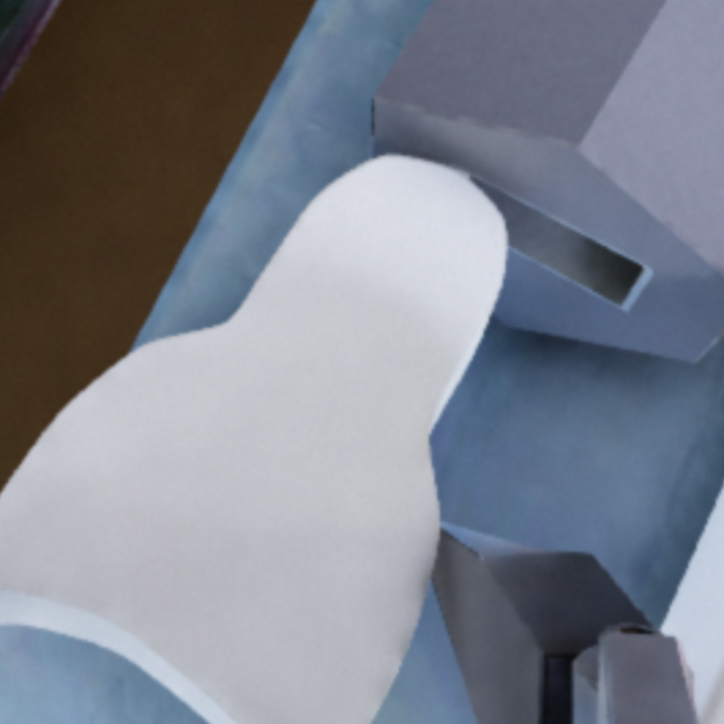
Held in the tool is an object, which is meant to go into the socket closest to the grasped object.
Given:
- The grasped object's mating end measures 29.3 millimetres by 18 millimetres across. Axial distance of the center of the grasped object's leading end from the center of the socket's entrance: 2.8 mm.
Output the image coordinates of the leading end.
x=445, y=198
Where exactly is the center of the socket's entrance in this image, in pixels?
x=541, y=238
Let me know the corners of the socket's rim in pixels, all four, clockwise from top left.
x=456, y=167, x=646, y=267, x=621, y=306, x=447, y=213
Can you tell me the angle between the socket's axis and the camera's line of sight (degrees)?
69°
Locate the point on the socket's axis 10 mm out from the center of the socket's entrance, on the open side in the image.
x=507, y=295
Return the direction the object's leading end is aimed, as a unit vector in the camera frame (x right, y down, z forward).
[0.53, -0.77, 0.35]
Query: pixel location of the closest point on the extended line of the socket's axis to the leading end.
x=531, y=254
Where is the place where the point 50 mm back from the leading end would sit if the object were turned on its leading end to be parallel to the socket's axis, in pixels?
x=267, y=488
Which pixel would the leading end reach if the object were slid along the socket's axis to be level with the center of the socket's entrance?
x=455, y=183
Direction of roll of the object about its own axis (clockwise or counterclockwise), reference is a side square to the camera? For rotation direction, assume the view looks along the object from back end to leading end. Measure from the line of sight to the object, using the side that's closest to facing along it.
Counterclockwise
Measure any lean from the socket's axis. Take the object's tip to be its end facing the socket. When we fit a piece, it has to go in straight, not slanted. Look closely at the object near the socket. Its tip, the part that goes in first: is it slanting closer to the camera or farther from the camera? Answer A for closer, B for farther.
B
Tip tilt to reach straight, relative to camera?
11° toward the camera.
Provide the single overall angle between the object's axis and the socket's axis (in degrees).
11°
